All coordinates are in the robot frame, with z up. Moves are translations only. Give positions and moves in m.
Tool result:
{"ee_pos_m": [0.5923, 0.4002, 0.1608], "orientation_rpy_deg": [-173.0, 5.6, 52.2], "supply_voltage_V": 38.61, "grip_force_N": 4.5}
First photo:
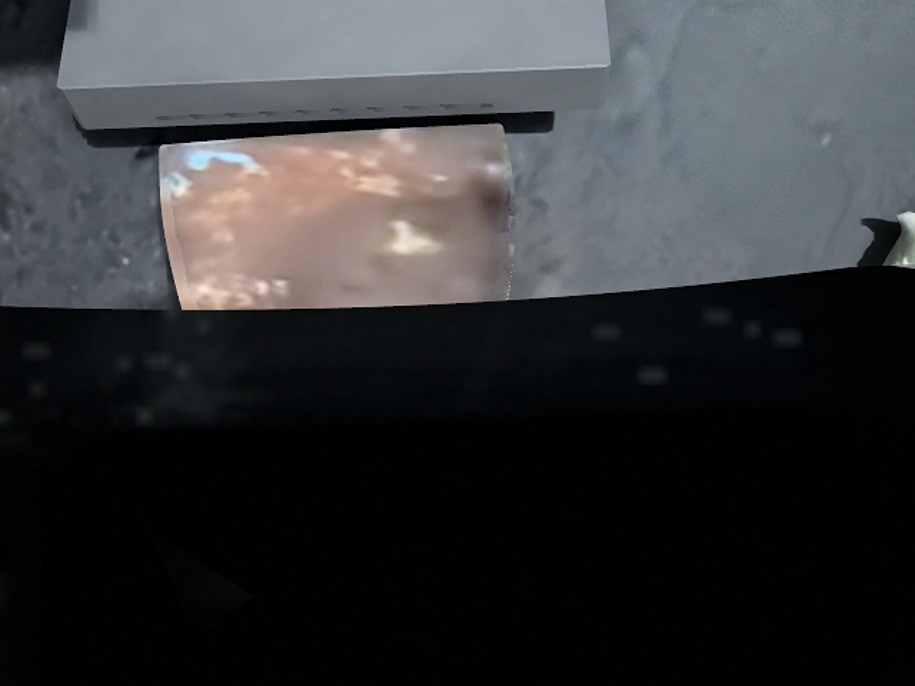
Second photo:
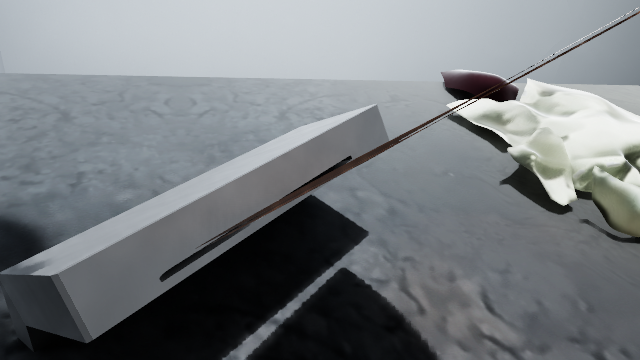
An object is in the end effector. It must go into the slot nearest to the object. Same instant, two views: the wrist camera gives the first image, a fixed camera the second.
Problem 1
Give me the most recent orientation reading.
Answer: [-173.0, 5.6, 52.2]
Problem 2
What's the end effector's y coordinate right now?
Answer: 0.4002
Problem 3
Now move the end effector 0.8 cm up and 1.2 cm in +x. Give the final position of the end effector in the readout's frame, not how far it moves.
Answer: [0.6043, 0.4002, 0.1688]
